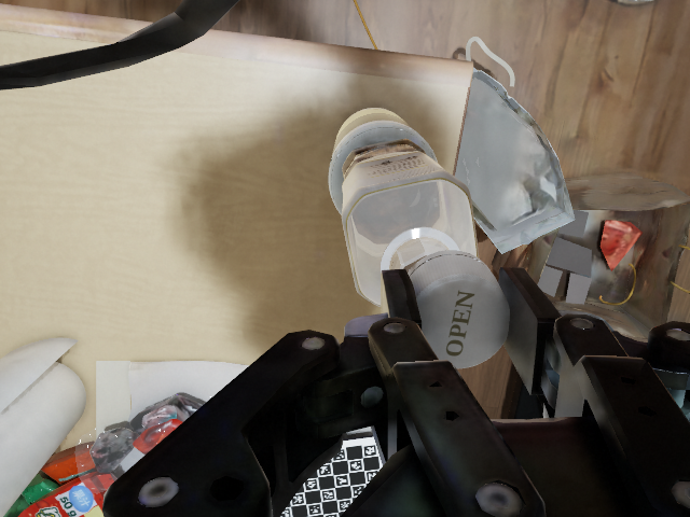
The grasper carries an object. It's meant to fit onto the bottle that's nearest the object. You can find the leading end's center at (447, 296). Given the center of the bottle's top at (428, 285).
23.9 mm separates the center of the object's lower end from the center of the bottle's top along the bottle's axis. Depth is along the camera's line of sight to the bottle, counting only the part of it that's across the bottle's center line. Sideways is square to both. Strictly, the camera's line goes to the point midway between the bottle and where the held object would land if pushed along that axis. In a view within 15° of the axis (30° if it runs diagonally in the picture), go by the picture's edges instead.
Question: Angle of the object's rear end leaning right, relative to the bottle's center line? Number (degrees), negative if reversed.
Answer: 0

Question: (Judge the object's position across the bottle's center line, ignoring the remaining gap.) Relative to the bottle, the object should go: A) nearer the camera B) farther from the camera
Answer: B

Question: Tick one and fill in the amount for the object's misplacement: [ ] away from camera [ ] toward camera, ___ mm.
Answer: Toward camera, 3.6 mm

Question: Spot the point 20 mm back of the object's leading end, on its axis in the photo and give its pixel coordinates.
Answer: (459, 321)

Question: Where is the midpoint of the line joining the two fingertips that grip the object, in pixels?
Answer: (450, 298)

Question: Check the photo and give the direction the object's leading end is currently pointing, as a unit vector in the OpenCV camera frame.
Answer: [0.01, -0.30, 0.95]

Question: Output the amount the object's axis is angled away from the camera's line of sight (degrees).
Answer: 23 deg

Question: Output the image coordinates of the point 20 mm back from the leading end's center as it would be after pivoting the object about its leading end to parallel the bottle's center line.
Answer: (460, 322)

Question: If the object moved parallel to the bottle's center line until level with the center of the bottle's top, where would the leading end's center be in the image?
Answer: (436, 271)

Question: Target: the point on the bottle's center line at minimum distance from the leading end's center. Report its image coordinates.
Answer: (439, 311)
